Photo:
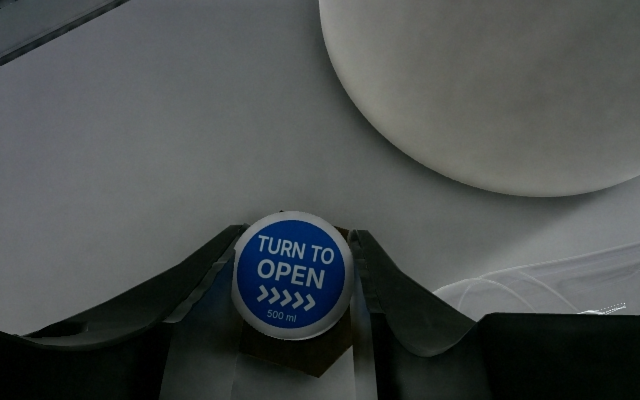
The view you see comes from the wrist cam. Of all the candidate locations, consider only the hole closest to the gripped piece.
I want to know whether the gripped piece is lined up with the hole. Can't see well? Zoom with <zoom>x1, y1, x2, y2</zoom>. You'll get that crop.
<zoom>200, 190, 410, 400</zoom>
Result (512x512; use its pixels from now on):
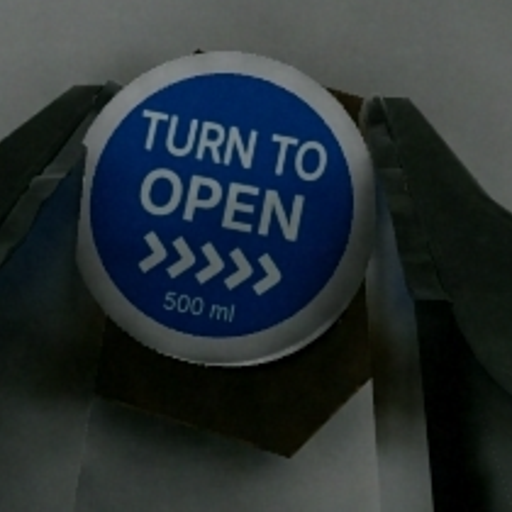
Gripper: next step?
It's lined up and straight, so push it straight in.
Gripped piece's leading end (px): (234, 221)
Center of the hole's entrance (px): (241, 245)
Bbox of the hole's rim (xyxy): [119, 124, 364, 372]
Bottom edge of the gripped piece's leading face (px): (232, 366)
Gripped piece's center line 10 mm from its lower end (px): (227, 211)
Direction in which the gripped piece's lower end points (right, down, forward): [0.02, 0.25, 0.97]
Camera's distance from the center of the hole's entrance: 17.2 cm
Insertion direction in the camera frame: [-0.01, 0.26, 0.96]
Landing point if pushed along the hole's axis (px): (242, 248)
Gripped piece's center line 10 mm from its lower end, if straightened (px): (230, 209)
